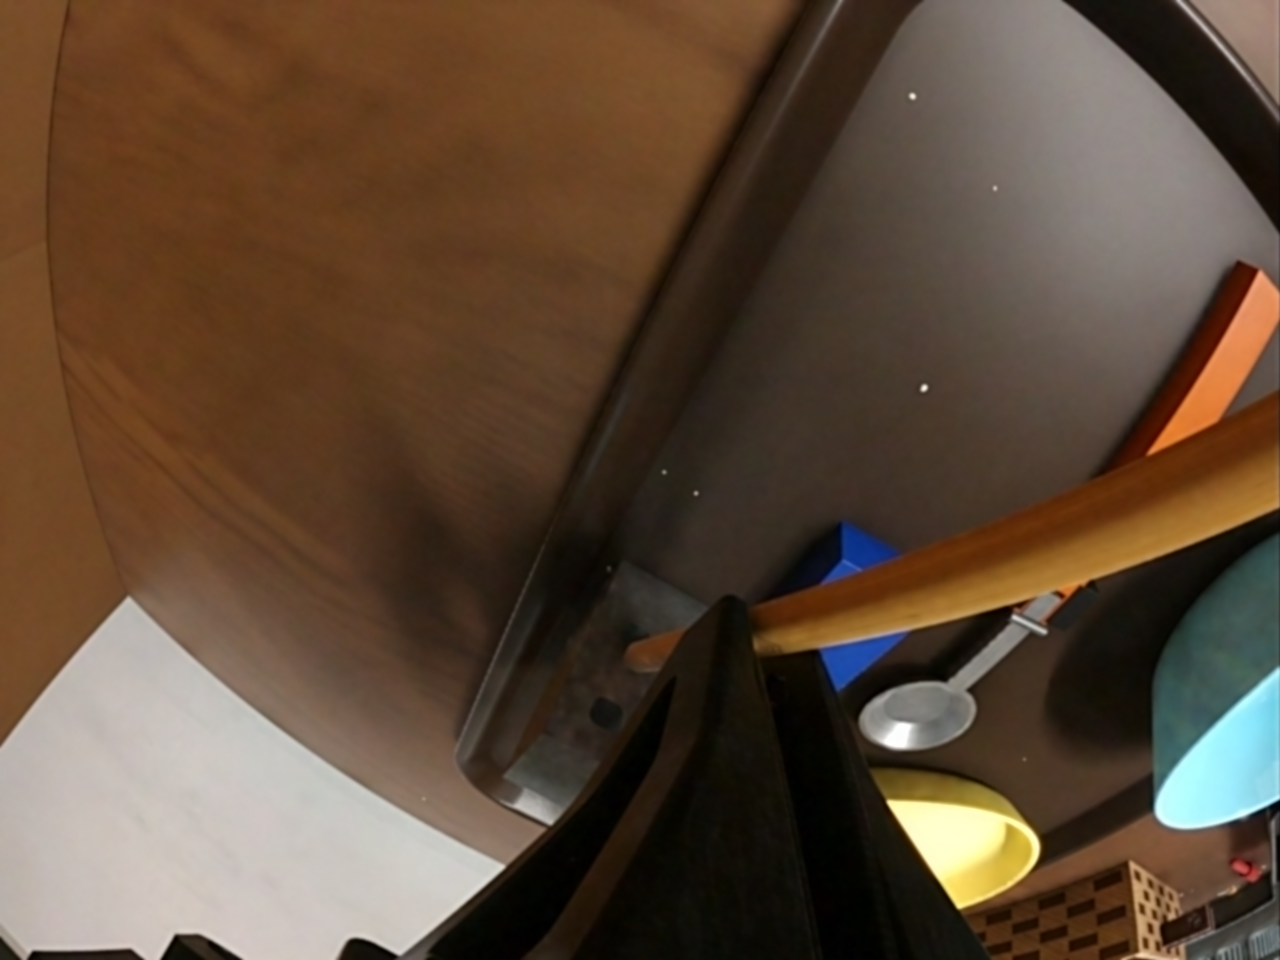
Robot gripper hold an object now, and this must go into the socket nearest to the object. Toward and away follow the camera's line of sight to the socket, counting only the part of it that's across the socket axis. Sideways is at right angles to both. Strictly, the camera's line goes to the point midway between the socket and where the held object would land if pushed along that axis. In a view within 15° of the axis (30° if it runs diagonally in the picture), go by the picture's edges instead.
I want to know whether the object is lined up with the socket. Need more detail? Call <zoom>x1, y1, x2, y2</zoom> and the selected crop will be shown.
<zoom>530, 550, 730, 750</zoom>
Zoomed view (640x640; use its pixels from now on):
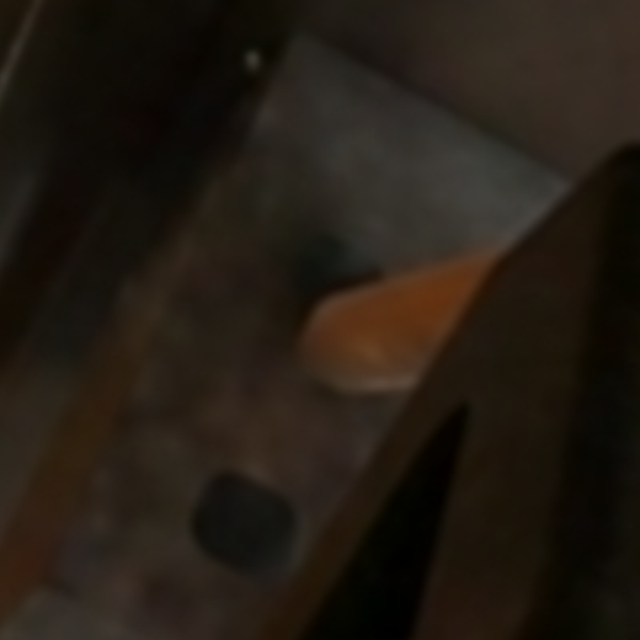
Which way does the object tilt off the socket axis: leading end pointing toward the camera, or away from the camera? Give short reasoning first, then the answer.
Leading end at (340, 345)
10 mm back along its center line: (379, 337)
If it were straight, that would be at (397, 284)
The difference has a component of 42.1 px toward the camera
At about 10.0 px/mm, that's 42.1 / 10.0 = 4.2 mm
Its tail end leans asin(4.2 / 10) = 25° that way, so its leading end points away from the camera
So: away
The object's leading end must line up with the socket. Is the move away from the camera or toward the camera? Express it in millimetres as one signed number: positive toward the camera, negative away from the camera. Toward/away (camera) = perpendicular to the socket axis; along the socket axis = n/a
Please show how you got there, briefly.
Leading end at (340, 345), socket at (338, 278)
Gap along the axis ≈ 2.2 mm
Pushed straight in, it lands at (329, 357)
Its miss has a component of 64.9 px toward the camera
Scale that way ≈ 9.34 px/mm
Offset = 64.9 / 9.34 = 6.9 mm
So: -6.9
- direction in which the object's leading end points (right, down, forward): [-0.29, 0.35, 0.89]
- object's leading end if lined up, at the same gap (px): (349, 265)
